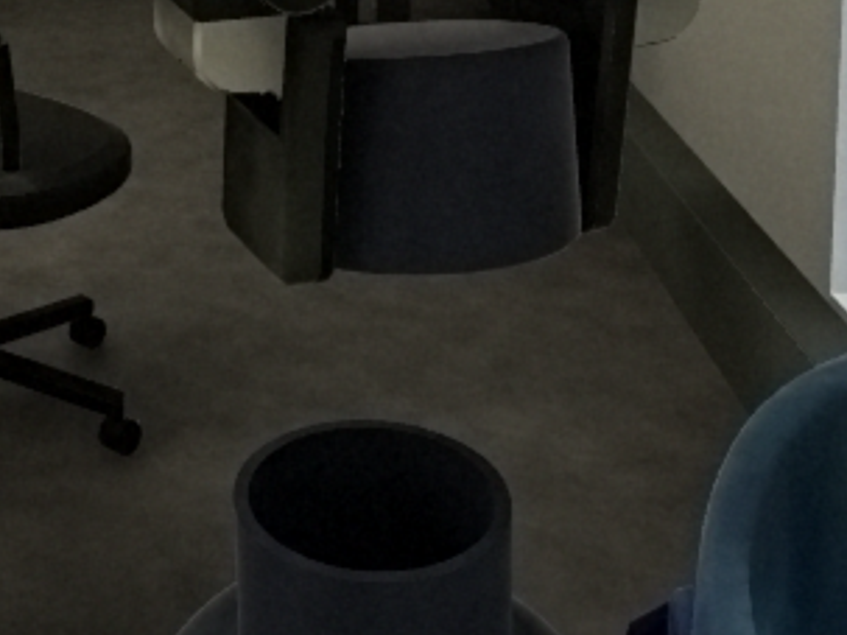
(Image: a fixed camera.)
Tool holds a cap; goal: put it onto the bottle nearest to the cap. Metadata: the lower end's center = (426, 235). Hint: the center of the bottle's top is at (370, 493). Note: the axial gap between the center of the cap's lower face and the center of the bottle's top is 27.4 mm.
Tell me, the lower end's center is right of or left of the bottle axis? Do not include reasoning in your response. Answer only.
right
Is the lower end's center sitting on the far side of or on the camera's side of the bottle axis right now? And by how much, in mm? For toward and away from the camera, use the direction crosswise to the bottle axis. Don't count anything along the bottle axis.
far side, 21 mm
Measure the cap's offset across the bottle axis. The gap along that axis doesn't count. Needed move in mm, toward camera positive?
21 mm
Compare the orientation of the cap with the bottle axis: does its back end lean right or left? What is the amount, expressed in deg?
left, 3.1°
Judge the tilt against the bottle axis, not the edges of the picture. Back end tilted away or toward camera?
away
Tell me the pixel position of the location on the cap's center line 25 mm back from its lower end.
(414, 59)
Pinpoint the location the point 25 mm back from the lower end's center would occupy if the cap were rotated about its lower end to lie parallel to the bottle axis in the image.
(425, 65)
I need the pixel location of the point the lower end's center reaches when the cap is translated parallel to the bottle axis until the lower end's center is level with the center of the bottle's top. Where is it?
(429, 412)
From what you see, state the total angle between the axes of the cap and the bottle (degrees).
9.6°
